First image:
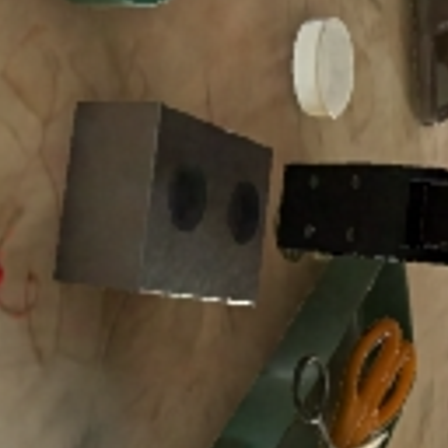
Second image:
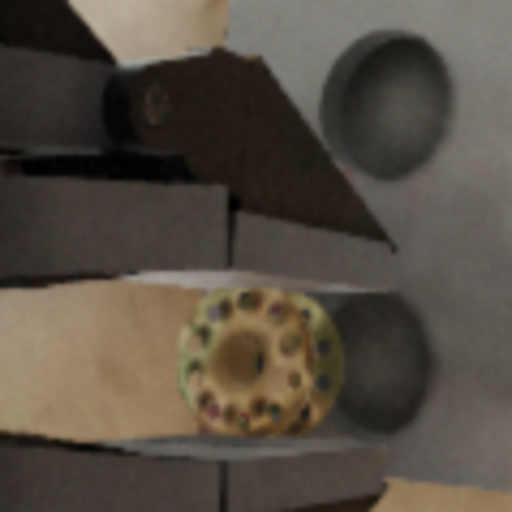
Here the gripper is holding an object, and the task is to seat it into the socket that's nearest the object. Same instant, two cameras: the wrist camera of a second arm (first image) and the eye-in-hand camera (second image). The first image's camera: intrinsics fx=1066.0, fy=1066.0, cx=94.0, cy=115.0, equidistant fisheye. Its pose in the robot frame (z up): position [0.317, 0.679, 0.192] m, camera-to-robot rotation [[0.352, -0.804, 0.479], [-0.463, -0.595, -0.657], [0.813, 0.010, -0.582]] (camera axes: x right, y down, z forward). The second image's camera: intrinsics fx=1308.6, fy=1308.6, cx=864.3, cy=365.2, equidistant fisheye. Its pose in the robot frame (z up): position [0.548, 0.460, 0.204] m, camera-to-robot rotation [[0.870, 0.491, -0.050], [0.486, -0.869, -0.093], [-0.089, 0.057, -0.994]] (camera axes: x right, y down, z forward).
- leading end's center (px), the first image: [289, 231]
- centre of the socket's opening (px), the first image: [244, 212]
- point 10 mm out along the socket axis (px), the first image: [271, 213]
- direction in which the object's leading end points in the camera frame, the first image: [-0.78, 0.15, 0.61]
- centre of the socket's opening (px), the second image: [366, 361]
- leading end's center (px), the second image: [276, 365]
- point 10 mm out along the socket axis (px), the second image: [334, 365]
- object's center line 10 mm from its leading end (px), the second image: [248, 364]
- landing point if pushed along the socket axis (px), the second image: [334, 358]
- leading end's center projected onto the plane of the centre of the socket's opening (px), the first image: [242, 228]

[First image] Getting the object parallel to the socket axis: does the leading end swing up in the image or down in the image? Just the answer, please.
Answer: up

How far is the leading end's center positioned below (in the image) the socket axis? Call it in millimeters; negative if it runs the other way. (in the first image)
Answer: +5.3

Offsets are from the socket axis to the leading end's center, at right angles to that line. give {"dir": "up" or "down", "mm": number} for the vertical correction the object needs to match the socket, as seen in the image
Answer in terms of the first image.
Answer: {"dir": "up", "mm": 5.3}
